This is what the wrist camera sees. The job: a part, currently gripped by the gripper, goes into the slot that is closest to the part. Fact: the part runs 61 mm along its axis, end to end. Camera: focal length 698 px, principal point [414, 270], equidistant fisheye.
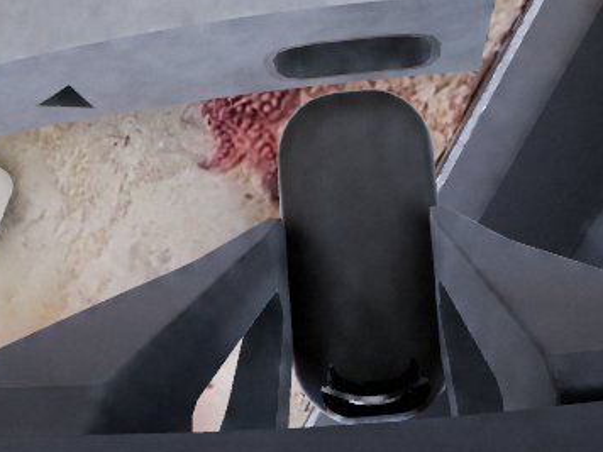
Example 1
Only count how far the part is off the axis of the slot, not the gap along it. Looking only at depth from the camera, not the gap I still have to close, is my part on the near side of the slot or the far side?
It's on the near side.
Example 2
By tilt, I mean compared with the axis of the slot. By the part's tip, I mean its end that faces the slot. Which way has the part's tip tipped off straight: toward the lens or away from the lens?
Toward the lens, by 2°.
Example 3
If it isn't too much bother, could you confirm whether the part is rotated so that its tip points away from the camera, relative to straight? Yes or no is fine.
No
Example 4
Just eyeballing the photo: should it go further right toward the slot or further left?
It should go further right.
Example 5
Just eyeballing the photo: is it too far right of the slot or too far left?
It's too far left.
